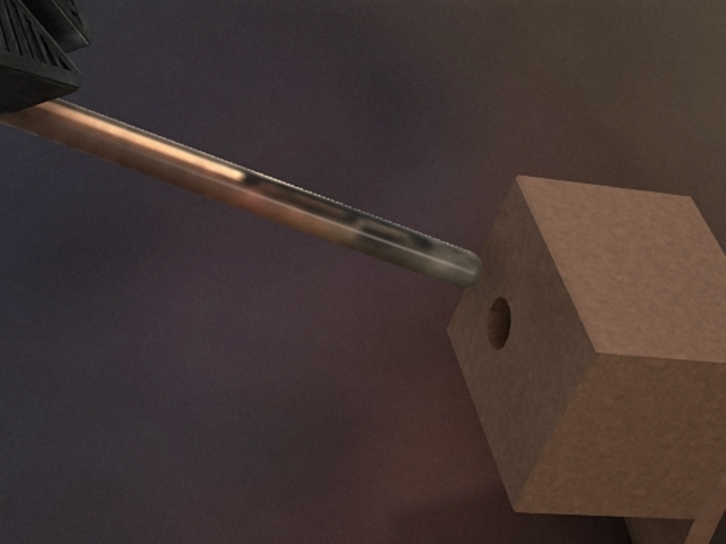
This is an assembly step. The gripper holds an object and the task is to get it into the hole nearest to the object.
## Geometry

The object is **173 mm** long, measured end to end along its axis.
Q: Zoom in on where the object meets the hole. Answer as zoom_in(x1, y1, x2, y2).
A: zoom_in(330, 120, 610, 400)
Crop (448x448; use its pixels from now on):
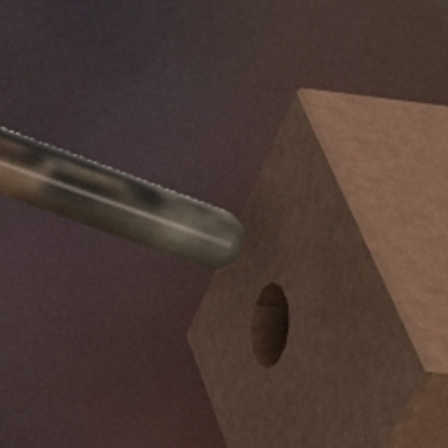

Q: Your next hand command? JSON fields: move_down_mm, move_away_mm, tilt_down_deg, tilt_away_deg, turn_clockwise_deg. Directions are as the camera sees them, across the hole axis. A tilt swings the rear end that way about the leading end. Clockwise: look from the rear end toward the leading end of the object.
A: {"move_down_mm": 9.5, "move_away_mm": 6.6, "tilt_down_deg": 13, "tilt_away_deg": 2, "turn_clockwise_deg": 0}
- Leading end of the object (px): [232, 245]
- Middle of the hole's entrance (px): [269, 325]
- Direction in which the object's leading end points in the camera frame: [0.88, 0.31, 0.37]
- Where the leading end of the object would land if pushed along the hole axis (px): [299, 252]
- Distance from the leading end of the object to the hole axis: 12 mm
